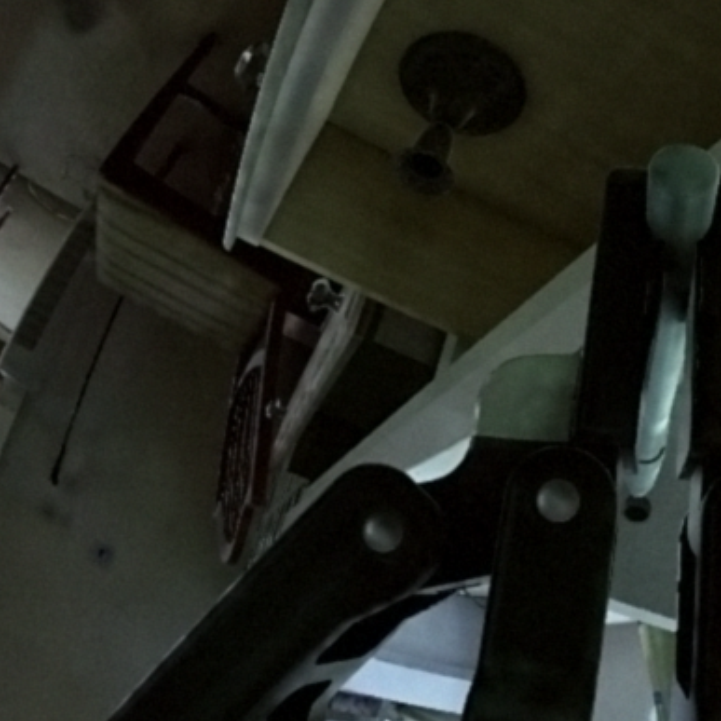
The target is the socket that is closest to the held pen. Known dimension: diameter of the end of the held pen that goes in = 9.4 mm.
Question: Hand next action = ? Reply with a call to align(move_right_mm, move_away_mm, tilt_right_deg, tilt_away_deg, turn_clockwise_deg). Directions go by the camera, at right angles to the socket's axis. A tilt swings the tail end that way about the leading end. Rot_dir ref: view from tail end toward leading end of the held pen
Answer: align(0.6, -2.8, 0, 4, 0)
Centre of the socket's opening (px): [636, 508]
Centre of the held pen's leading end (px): [638, 487]
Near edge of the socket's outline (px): [634, 522]
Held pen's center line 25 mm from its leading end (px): [641, 469]
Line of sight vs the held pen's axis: 12.9°
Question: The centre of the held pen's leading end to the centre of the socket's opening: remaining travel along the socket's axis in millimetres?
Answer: Can't tell exactly from this far: about 8 to 33 mm. A closer look would settle it.
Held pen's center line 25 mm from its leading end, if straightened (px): [642, 463]
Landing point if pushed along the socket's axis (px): [636, 500]
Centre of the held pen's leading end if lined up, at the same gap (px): [639, 496]
